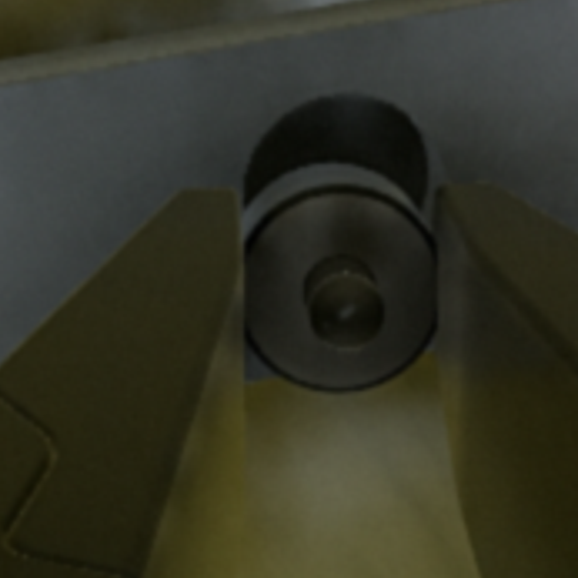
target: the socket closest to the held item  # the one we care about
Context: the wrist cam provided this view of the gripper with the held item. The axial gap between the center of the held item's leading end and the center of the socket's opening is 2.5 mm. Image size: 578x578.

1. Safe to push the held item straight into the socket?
No. Shift the held item 1 mm right and 4 mm up in the image. Then slide it straight in.
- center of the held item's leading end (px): (330, 259)
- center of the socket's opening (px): (345, 196)
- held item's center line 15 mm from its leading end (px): (348, 318)
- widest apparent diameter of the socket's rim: 206 px
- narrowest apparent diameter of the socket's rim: 201 px
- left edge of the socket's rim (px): (242, 197)
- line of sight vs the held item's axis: 15 deg
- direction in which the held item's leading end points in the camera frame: [-0.03, -0.09, 1.00]
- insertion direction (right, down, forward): [-0.05, -0.08, 1.00]
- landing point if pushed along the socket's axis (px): (327, 251)
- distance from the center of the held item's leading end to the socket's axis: 4 mm
